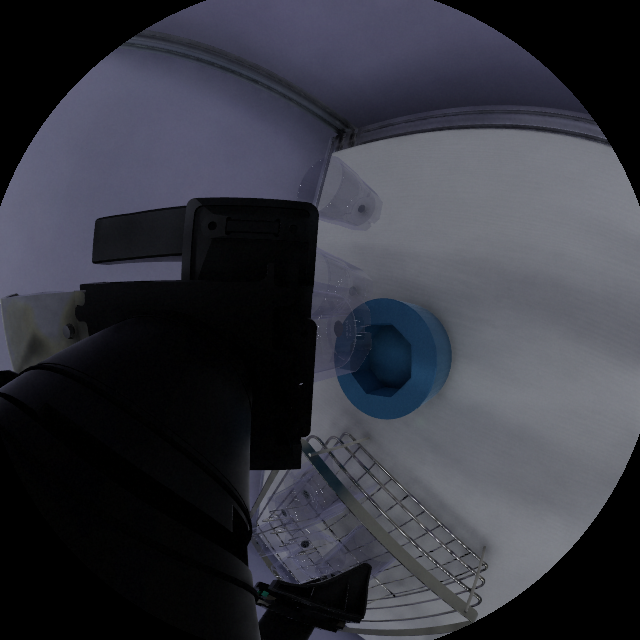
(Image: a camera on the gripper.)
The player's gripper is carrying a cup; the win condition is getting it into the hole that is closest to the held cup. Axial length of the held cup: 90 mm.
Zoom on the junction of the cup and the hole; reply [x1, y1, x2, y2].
[250, 230, 460, 440]
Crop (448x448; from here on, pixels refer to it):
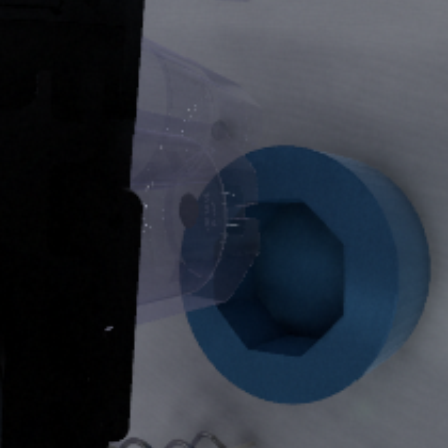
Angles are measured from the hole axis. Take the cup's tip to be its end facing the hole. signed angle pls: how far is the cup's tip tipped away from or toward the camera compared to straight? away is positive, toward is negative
-15°
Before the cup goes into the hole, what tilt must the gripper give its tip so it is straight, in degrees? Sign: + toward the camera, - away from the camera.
-15°
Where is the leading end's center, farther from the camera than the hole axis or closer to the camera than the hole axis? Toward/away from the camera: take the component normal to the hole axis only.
Closer
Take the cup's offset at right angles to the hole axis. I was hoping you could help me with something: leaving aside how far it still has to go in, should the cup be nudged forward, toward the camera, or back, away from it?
back
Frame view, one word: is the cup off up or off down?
up
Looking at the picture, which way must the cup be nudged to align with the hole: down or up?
Down
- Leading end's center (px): (204, 214)
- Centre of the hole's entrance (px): (273, 277)
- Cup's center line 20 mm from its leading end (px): (156, 216)
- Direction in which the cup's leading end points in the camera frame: [0.89, 0.00, 0.46]
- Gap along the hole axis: 58.7 mm
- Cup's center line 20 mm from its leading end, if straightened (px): (166, 214)
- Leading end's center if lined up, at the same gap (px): (189, 291)
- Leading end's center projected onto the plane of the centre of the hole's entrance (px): (288, 215)
